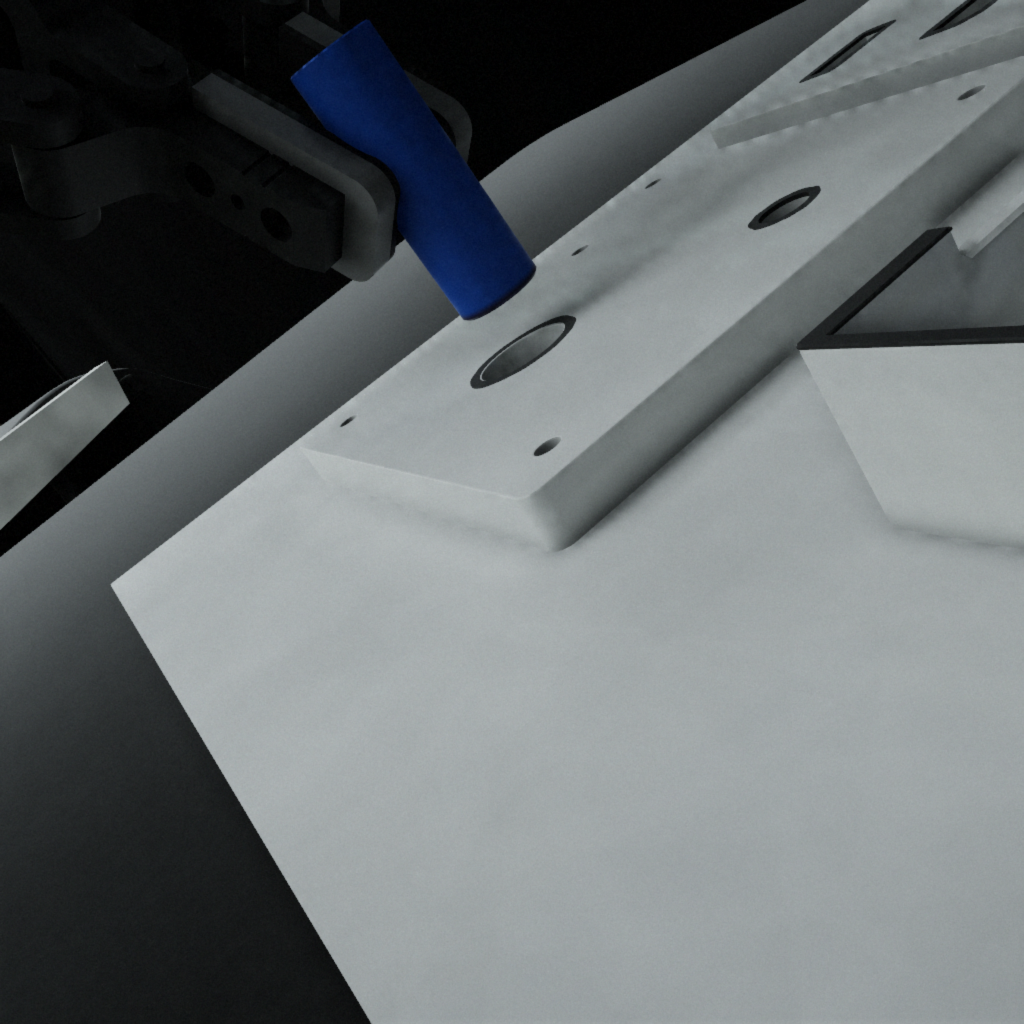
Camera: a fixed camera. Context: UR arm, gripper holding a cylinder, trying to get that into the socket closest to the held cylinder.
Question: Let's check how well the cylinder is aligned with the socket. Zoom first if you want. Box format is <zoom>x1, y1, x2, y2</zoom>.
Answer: <zoom>100, 30, 620, 550</zoom>
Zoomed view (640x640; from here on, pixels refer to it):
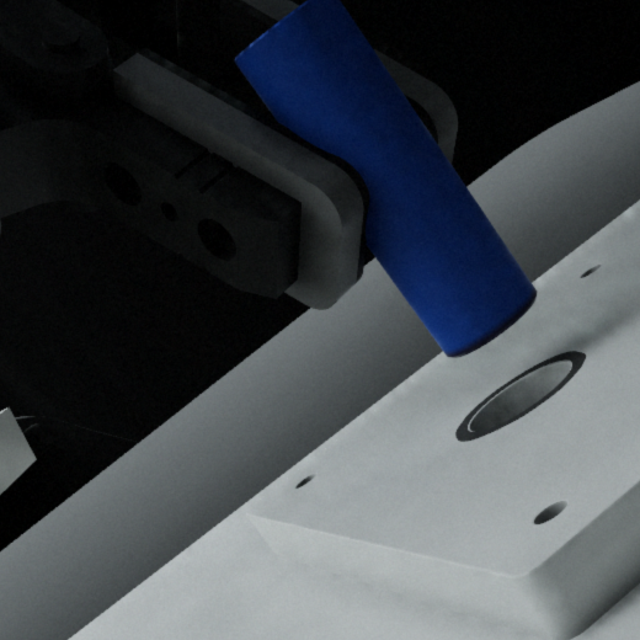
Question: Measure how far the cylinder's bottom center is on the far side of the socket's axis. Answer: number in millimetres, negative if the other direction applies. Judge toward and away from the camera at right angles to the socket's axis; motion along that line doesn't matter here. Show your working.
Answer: Bottom at (493, 325), socket at (519, 395)
Gap along the axis ≈ 9.0 mm
Pushed straight in, it lands at (525, 377)
Its miss has a component of 11.8 px to the far side
Scale that way ≈ 1.64 px/mm
Offset = 11.8 / 1.64 = 7.2 mm
Answer: 7.2
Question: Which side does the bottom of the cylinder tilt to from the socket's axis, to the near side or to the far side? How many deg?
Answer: 1 degree to the far side
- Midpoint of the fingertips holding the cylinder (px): (352, 185)
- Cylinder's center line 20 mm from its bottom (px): (411, 209)
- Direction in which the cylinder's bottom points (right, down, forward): [0.57, 0.74, 0.36]
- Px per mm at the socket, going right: 7.1
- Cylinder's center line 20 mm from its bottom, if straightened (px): (417, 205)
